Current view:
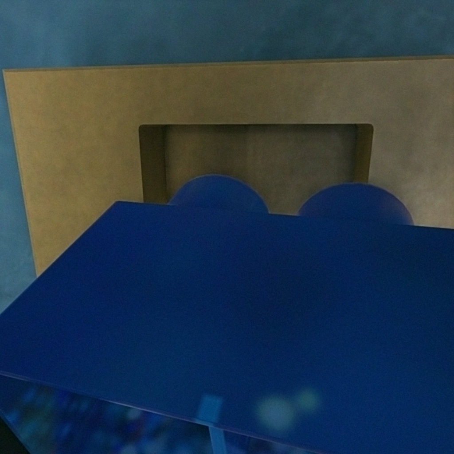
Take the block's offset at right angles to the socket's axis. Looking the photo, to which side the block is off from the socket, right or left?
Right

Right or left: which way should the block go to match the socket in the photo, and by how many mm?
Left, 11 mm

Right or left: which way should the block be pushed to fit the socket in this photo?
It should be pushed to the left.

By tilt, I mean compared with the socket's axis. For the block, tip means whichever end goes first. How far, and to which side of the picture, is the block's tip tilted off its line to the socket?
4° to the right

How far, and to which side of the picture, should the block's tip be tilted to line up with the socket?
4° to the left

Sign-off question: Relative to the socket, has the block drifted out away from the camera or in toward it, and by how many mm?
Out away from the camera, 4 mm

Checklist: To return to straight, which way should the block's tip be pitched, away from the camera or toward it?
The tip should be pitched 19° away from the camera.

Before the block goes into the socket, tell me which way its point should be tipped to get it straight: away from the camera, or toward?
Away

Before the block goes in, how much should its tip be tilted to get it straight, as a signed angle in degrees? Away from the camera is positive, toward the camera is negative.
+19°
